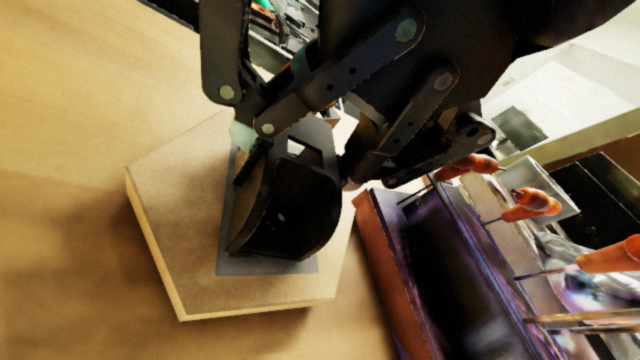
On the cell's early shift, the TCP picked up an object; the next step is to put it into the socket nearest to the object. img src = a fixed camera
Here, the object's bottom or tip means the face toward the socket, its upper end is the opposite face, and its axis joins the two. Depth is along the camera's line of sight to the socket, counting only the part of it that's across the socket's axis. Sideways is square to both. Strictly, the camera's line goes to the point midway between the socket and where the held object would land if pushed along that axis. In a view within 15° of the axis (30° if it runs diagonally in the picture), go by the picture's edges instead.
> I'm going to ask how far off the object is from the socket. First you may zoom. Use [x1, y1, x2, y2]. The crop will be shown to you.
[140, 100, 400, 360]
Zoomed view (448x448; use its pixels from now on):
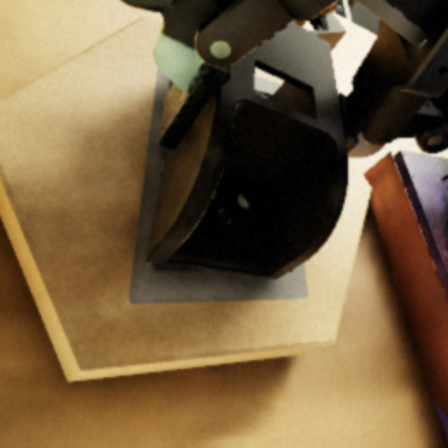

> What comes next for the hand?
Swing the object's upper end 3.1 degrees left and 2.7 degrees towards the camera, pivoting on its bottom. Roll it 5.3 degrees counterclockwise, as seen from its upper end. Move the object 4 mm away from the camera. Then slide it straight in.

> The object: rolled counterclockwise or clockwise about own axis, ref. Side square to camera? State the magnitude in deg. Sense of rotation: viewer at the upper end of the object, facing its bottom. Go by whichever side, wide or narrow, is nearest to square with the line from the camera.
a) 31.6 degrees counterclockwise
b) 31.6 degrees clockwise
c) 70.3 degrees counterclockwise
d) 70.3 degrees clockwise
a
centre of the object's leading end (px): (226, 163)
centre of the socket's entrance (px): (228, 160)
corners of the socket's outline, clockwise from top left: (171, 63), (273, 94), (293, 273), (151, 270)
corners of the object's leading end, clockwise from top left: (183, 66), (275, 105), (278, 281), (143, 261)
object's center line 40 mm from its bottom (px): (285, 101)
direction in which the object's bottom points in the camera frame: [-0.60, 0.52, 0.61]
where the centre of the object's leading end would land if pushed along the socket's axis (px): (222, 167)
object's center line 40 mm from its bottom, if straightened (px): (277, 100)
